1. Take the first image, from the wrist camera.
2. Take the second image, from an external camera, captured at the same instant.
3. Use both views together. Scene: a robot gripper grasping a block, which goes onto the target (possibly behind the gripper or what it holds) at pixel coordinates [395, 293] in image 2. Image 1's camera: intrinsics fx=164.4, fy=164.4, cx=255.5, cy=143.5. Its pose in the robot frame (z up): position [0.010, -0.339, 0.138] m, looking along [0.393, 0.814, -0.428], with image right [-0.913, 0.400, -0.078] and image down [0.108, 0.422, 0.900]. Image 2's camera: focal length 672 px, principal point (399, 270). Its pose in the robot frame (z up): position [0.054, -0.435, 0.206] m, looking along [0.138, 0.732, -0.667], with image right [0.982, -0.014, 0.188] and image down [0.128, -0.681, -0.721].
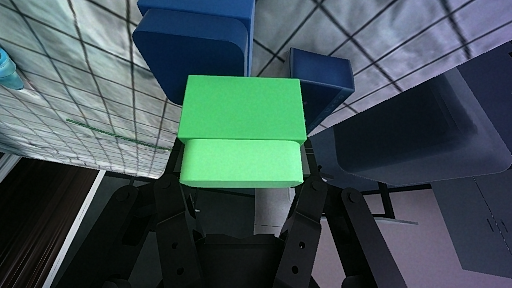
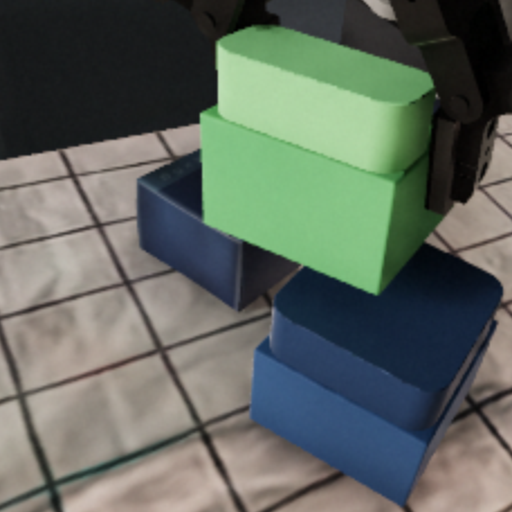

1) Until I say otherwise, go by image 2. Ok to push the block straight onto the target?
No. Tilt the block's rear end 3° right and 6° closer to the camera, pivoting on its leading end. Shift the block 24 mm right and 25 mm closer to the camera. Then push it straight on.

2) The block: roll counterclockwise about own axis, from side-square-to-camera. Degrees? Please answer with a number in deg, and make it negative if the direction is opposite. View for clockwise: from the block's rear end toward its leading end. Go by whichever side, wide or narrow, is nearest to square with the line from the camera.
-26
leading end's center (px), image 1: (245, 107)
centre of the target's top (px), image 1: (199, 81)
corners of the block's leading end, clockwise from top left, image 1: (187, 74), (299, 78), (279, 128), (210, 126)
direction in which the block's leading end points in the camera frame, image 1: [0.00, -0.93, 0.36]
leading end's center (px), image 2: (337, 214)
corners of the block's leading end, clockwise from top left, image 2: (202, 223), (306, 151), (455, 205), (378, 297)
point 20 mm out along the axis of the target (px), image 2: (407, 246)
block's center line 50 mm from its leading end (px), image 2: (352, 70)
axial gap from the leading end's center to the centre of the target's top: 6 mm
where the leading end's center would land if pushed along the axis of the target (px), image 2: (335, 228)
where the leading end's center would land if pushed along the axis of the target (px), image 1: (246, 101)

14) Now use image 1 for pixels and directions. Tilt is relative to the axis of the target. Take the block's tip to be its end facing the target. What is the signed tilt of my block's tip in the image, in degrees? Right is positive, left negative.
-6°

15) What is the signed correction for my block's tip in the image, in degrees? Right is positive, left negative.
6°
